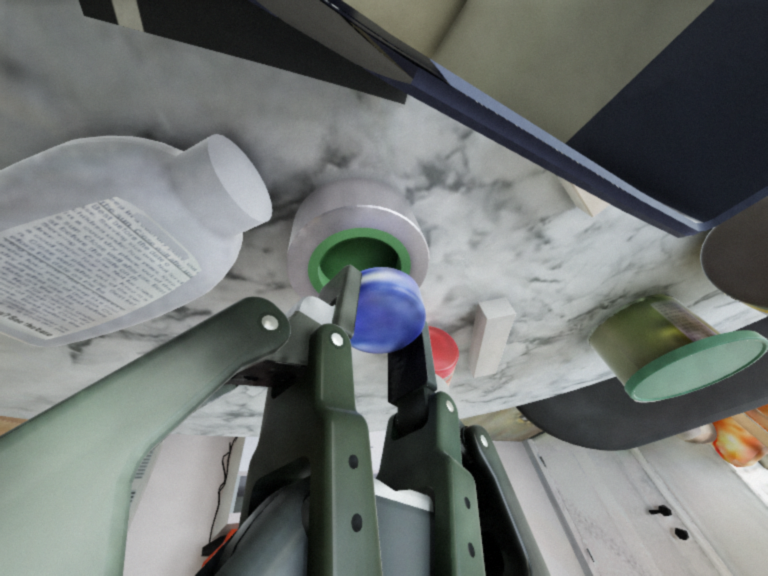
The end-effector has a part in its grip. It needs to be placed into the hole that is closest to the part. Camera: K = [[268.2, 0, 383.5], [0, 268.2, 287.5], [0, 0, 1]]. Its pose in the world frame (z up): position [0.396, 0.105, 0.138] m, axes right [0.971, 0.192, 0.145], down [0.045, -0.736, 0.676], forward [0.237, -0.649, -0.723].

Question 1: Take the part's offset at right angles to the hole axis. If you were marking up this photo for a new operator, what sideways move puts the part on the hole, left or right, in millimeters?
Left, 7.0 mm

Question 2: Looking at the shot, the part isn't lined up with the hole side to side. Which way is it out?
Right

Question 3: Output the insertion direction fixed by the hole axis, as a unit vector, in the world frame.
[0.00, 0.00, -1.00]

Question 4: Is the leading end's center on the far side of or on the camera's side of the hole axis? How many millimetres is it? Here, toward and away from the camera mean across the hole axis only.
far side, 3.4 mm

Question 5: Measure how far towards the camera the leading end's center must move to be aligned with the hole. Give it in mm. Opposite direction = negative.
3.4

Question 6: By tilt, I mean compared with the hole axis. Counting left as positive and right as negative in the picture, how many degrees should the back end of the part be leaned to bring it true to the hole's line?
-4°

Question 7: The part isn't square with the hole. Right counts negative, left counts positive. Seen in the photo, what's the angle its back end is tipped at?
4°

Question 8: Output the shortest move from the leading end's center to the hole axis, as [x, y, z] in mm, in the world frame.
[-7.6, 1.3, 0.0]

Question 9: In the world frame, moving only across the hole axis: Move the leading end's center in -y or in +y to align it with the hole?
+y

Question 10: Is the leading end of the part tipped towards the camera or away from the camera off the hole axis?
away

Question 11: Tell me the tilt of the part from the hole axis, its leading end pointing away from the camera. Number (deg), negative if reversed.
9
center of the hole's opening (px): (360, 272)
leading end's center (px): (379, 301)
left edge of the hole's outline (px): (319, 278)
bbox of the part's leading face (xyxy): [338, 266, 420, 331]
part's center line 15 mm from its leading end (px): (381, 323)
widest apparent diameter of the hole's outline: 83 px
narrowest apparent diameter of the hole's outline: 63 px
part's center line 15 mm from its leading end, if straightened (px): (384, 326)
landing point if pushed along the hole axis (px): (374, 274)
